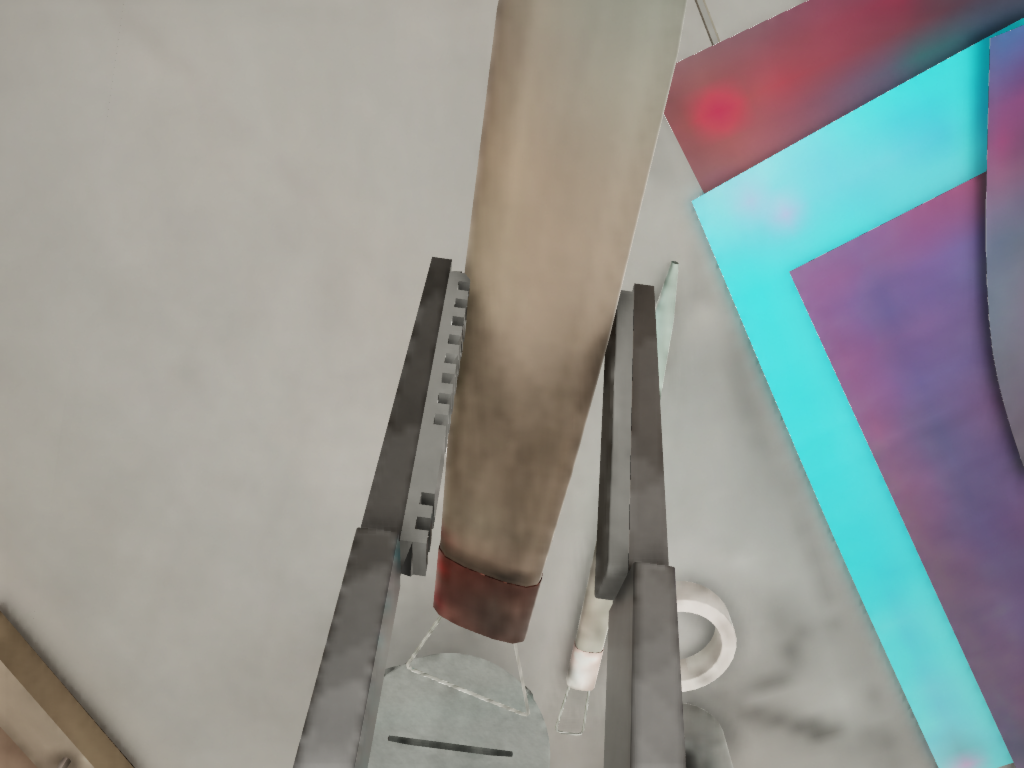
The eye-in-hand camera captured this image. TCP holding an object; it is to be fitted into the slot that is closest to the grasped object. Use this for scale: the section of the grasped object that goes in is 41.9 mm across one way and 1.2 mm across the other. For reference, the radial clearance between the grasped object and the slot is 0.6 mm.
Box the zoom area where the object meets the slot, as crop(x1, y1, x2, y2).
crop(250, 318, 700, 768)
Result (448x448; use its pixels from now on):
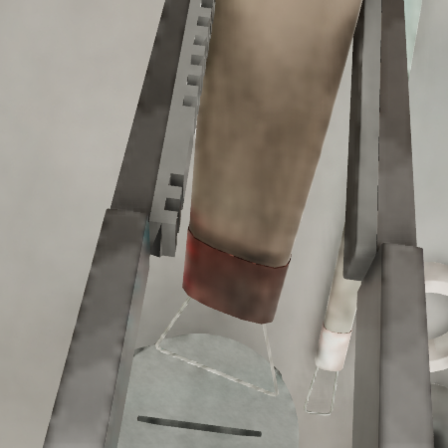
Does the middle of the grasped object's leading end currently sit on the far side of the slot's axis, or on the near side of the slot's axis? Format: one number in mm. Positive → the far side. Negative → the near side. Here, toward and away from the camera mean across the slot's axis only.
4
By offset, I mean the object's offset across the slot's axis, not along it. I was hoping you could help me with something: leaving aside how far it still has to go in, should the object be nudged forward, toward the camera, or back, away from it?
forward
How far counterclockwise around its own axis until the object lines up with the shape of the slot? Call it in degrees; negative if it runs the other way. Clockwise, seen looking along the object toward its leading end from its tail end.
15
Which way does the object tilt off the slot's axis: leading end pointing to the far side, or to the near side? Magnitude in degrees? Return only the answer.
far side, 1°
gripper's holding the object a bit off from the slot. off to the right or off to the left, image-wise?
to the right
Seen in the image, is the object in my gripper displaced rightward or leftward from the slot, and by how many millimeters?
Rightward, 2 mm
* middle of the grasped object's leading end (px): (215, 372)
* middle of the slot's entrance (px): (199, 426)
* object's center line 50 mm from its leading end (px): (230, 295)
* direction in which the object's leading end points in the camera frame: [-0.12, 0.68, 0.72]
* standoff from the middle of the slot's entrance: 34 mm
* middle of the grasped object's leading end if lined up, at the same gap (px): (207, 384)
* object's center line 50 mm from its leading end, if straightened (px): (230, 293)
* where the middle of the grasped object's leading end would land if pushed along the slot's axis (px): (207, 415)
